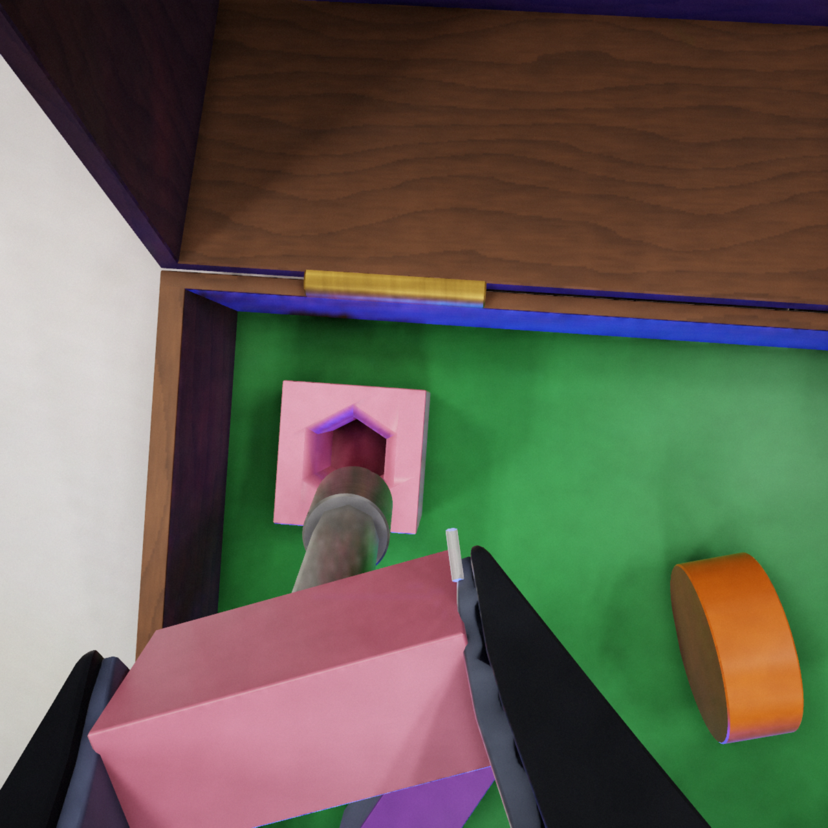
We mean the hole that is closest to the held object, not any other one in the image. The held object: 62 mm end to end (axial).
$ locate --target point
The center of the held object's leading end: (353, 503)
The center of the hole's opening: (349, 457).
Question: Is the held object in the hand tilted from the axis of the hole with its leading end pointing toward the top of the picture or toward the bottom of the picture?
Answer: Up
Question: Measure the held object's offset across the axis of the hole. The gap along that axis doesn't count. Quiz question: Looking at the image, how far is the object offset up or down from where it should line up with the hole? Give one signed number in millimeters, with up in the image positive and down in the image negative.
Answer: -5 mm
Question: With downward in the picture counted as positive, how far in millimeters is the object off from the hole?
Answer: +5 mm
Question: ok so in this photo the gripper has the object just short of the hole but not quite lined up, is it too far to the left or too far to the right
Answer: too far to the right
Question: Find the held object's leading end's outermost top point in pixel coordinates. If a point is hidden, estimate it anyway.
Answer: (353, 465)
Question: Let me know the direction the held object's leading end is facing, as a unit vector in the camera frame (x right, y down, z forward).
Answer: [0.00, -0.20, 0.98]
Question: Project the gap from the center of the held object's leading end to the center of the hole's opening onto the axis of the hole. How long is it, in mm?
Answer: Hard to tell from nearly end-on: about 19 to 36 mm. A side view would help.
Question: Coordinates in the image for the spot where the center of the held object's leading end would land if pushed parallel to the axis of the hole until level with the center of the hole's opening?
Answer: (373, 484)
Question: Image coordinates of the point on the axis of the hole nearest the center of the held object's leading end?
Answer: (324, 470)
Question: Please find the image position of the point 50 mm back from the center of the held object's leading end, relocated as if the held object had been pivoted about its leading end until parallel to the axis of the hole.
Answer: (288, 568)
